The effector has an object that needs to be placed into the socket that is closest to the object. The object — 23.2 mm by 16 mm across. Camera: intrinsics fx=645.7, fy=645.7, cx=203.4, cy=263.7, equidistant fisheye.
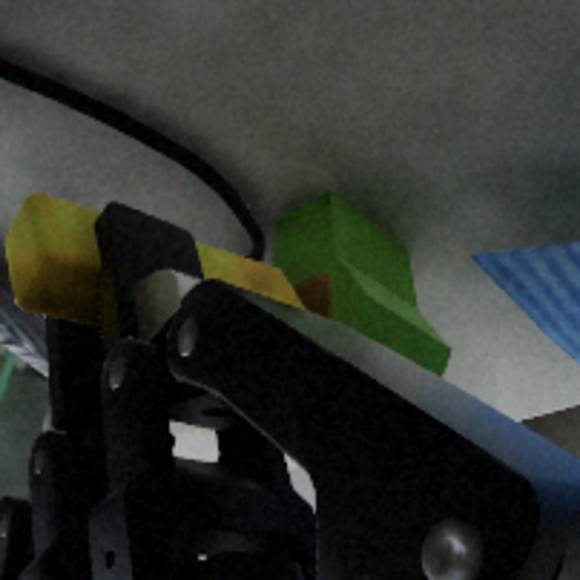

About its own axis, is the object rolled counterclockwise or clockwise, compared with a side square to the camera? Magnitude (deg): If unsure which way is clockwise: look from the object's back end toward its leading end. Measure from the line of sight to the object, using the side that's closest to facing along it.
34.8 degrees clockwise
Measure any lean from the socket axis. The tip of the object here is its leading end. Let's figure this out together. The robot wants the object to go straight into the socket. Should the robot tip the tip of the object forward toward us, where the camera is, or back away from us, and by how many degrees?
Forward toward us, 5.9 degrees.
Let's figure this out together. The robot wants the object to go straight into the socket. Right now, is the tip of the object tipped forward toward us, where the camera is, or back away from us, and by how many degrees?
Back away from us, 5.9 degrees.
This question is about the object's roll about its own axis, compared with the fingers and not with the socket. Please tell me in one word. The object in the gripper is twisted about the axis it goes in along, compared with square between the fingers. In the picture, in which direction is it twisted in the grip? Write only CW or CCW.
CCW
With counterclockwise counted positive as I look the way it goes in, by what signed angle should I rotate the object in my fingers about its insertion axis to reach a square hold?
-7.6°
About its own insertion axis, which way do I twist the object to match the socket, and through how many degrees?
Clockwise, through 24.7 degrees.
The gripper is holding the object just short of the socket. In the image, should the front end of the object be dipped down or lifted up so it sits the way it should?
down
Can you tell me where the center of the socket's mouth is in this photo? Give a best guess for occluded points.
(302, 326)
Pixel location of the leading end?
(282, 315)
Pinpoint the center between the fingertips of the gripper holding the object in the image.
(117, 261)
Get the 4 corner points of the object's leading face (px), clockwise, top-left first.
(282, 267), (318, 325), (283, 365), (250, 306)
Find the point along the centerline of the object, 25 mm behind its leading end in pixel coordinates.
(209, 296)
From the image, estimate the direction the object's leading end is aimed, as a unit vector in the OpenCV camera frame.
[0.78, 0.23, 0.59]
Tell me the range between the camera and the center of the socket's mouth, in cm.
17.8 cm
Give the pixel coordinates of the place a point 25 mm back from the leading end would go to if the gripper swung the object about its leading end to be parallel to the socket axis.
(211, 277)
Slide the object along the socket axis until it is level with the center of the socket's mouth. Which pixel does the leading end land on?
(306, 327)
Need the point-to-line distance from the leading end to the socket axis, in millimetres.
1.5
